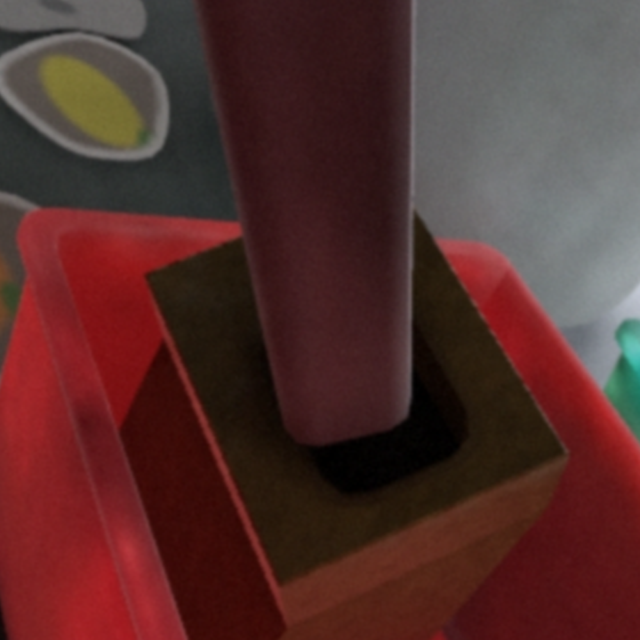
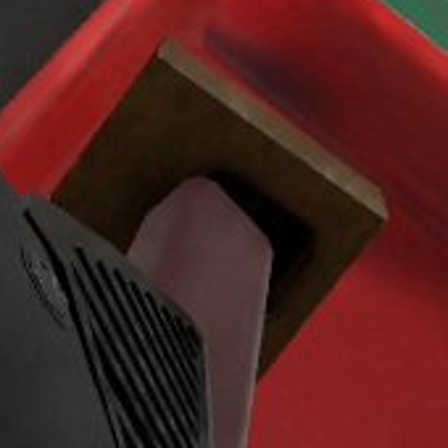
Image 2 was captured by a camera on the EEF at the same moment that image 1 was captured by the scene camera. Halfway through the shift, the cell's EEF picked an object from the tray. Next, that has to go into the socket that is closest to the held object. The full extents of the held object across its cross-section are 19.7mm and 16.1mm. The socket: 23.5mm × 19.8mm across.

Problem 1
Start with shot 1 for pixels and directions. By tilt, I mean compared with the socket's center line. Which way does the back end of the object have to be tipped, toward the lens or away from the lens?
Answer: Toward the lens
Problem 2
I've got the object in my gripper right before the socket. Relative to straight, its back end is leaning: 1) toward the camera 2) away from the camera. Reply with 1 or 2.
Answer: 2
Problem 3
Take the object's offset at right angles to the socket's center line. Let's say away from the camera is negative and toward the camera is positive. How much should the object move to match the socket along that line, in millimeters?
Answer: +3 mm
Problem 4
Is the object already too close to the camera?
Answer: No
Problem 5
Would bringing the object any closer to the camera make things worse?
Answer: No
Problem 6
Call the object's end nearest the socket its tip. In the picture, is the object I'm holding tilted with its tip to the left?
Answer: No
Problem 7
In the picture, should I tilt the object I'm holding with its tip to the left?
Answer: Yes
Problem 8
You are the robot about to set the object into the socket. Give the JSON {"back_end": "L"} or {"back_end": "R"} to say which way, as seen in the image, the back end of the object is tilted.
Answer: {"back_end": "L"}
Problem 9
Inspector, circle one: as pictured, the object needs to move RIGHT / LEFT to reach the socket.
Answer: Right
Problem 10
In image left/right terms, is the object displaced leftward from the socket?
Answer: Yes
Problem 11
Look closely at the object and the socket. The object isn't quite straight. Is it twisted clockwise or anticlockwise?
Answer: clockwise
